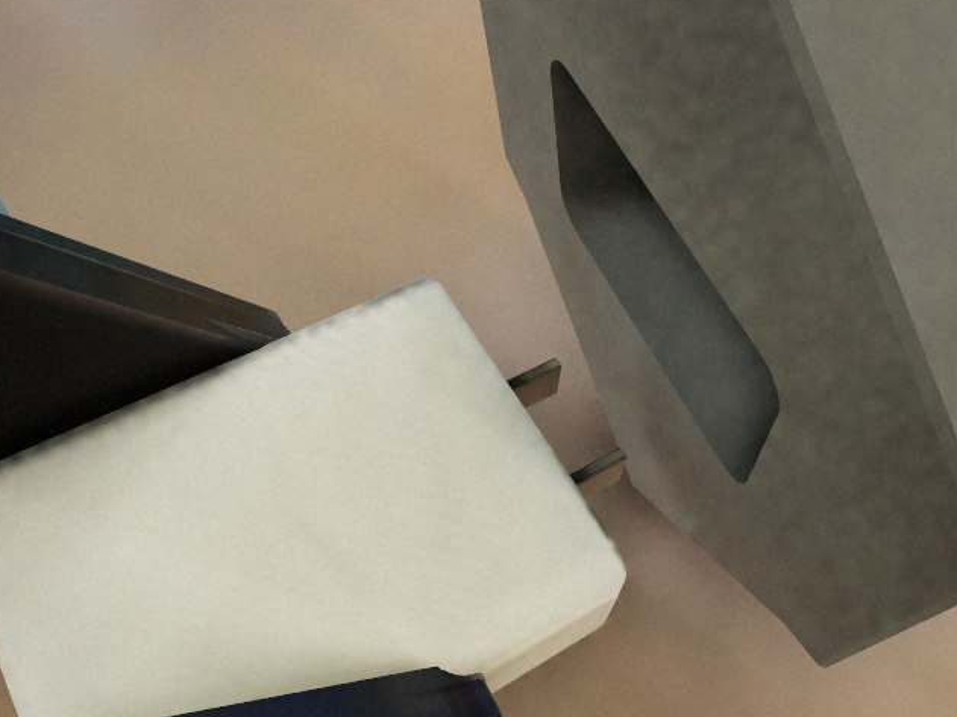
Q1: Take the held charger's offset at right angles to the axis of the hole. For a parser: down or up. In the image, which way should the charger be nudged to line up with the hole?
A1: up
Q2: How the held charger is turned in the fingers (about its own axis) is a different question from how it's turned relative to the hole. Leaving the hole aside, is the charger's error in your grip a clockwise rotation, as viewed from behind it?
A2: Yes
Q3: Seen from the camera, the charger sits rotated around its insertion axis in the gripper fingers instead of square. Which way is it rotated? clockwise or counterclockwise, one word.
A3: clockwise
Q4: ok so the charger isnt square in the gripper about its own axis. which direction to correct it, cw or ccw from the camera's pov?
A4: ccw
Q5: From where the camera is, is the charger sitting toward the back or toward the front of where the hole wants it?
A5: back
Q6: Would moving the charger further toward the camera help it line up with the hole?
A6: Yes
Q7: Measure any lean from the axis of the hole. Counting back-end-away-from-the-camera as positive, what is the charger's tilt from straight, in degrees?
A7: -11 degrees
